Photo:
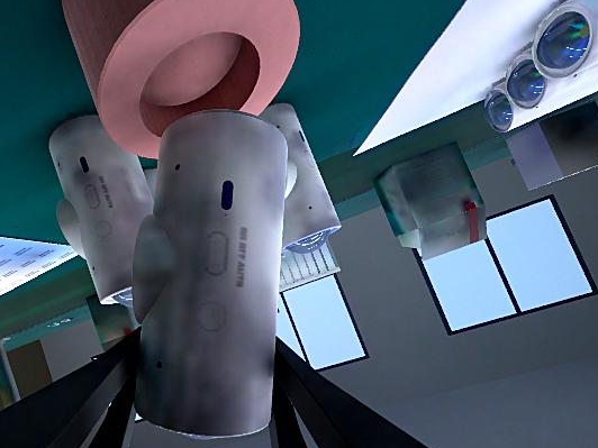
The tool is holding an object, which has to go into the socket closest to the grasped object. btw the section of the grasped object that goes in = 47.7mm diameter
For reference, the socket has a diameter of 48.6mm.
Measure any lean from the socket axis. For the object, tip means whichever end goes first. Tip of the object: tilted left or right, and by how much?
Right by 23.6°

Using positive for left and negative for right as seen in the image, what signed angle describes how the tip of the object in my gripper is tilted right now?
-23.6°

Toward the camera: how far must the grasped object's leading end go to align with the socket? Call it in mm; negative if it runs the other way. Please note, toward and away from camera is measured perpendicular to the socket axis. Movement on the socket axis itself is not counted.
0.5
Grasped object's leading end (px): [222, 151]
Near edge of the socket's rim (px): [179, 45]
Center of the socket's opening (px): [199, 96]
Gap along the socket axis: 23.6 mm
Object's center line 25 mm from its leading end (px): [217, 215]
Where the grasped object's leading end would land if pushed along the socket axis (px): [201, 96]

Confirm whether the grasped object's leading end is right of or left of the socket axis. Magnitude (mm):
0.6 mm right

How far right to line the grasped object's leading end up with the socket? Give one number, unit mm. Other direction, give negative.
-0.6
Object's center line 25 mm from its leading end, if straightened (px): [245, 211]
